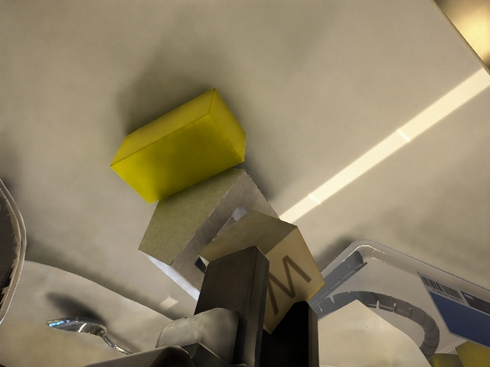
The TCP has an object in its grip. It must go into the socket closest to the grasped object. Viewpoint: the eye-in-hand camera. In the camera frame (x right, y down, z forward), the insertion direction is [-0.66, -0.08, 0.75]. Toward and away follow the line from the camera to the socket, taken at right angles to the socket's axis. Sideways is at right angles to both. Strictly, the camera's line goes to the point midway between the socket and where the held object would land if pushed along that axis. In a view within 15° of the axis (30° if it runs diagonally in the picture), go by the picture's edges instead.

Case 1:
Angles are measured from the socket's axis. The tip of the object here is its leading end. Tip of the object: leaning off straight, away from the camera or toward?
Away
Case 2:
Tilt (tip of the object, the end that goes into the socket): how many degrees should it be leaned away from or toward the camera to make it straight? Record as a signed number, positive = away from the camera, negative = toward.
-6.7°
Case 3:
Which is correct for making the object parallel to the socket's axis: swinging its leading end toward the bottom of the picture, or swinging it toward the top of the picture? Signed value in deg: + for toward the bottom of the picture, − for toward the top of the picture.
8.0
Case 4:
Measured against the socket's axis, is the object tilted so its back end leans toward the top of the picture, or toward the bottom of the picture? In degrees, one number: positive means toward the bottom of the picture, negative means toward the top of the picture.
8.0
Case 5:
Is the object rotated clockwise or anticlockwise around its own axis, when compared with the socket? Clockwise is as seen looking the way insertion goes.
clockwise
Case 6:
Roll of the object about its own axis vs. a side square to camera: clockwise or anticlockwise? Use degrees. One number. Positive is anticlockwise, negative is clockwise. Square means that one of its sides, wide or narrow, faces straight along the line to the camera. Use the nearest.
-19.9
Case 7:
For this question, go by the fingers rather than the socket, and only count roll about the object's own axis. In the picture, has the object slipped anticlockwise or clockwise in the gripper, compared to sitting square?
clockwise
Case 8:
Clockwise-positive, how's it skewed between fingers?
+9.9°
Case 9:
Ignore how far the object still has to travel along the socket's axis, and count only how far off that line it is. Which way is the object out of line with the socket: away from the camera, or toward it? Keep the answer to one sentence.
It is out of line toward the camera.
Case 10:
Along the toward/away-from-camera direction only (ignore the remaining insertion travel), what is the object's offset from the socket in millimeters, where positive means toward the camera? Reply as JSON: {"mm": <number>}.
{"mm": 10.8}
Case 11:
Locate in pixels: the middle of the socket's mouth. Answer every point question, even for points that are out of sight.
(238, 254)
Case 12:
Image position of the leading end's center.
(241, 255)
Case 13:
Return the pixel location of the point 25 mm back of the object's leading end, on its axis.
(276, 279)
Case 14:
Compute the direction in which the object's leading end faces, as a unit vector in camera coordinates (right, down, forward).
[-0.53, -0.17, 0.83]
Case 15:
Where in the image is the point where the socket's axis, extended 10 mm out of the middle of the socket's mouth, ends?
(252, 260)
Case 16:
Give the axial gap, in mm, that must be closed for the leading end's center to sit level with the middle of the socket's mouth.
13.2 mm
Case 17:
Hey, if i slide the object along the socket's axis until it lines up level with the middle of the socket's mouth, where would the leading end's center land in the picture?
(222, 248)
